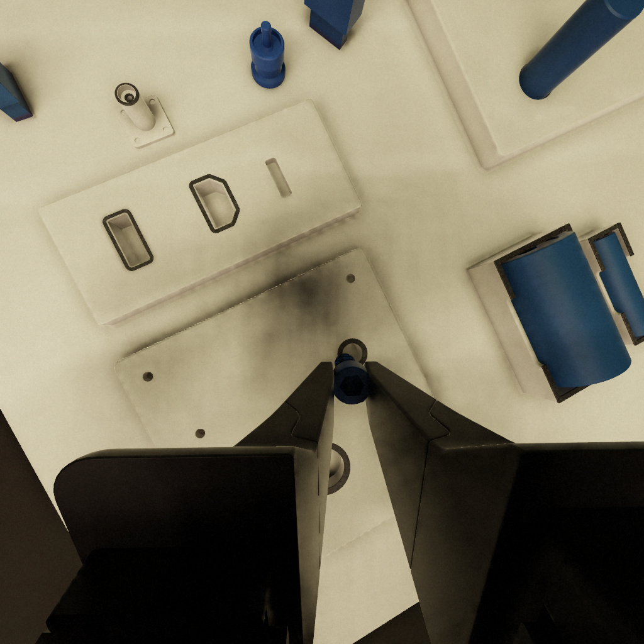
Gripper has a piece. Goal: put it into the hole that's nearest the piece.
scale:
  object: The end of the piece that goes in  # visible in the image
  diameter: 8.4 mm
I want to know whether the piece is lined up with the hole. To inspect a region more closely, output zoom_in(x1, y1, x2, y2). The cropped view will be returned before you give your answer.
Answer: zoom_in(290, 310, 390, 410)
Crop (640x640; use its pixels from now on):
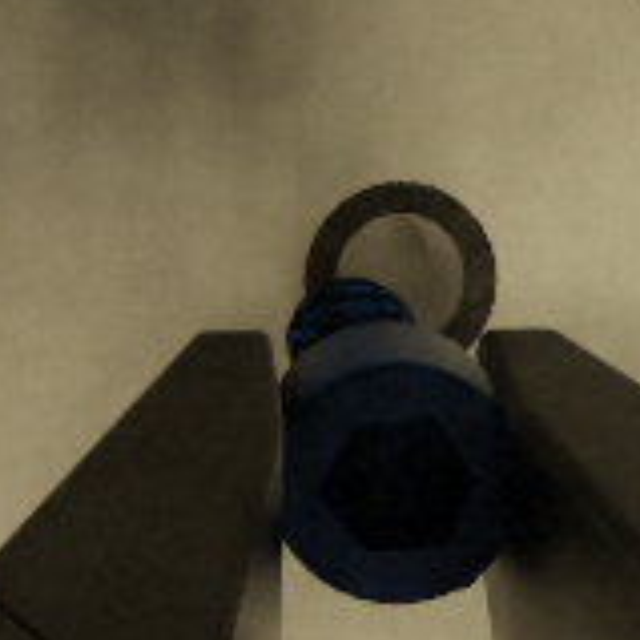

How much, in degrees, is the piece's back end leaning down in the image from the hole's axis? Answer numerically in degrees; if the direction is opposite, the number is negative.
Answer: +7

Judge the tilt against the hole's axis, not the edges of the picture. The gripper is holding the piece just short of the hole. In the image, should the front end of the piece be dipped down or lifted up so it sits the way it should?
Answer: down

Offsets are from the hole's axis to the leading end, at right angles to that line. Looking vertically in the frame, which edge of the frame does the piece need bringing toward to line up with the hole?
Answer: The top edge

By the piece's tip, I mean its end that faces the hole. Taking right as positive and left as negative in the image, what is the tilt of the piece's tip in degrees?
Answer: 7°
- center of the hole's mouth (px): (401, 280)
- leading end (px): (350, 338)
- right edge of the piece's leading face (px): (415, 338)
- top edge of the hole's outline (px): (401, 212)
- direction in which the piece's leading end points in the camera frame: [0.00, -0.12, 0.99]
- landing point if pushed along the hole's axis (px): (339, 331)
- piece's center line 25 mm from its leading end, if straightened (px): (444, 397)
